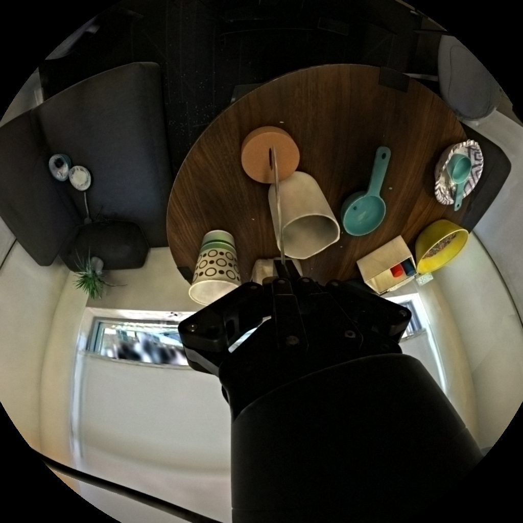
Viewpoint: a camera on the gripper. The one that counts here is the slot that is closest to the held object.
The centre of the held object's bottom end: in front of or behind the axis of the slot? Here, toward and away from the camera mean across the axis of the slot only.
In front
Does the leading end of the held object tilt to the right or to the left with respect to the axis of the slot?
Right
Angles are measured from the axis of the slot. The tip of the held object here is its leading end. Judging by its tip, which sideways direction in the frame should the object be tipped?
Left
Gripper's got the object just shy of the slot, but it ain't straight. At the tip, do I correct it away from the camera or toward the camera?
Away
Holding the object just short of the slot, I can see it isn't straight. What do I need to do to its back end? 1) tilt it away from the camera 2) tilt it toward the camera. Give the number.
2
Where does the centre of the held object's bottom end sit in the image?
(273, 154)
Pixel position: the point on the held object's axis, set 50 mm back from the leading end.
(277, 195)
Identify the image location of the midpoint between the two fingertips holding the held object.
(281, 270)
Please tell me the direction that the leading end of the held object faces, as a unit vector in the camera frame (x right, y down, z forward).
[-0.05, -0.98, 0.21]
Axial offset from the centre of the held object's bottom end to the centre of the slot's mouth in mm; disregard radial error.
Unclear at this size: roughly 28 to 55 mm. A closer look would help.
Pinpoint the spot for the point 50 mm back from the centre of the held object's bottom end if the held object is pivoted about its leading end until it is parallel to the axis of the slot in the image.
(281, 178)
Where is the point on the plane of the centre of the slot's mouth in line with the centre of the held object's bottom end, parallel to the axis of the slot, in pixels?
(269, 142)
